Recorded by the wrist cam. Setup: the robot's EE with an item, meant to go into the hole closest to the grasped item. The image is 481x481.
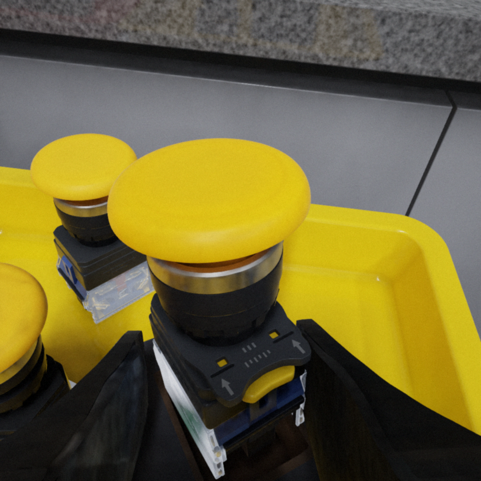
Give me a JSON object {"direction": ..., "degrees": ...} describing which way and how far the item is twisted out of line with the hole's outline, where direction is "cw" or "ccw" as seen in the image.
{"direction": "ccw", "degrees": 4}

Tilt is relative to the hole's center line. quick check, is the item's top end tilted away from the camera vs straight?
yes

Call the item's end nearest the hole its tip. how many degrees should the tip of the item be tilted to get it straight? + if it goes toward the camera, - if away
-6°

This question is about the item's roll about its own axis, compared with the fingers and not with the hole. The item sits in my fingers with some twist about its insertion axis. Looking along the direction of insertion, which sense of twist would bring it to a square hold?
Clockwise

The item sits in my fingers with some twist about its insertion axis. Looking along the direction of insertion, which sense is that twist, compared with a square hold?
Counterclockwise

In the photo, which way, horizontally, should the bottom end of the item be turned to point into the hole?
Left

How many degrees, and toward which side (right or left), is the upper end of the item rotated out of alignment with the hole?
7° to the left
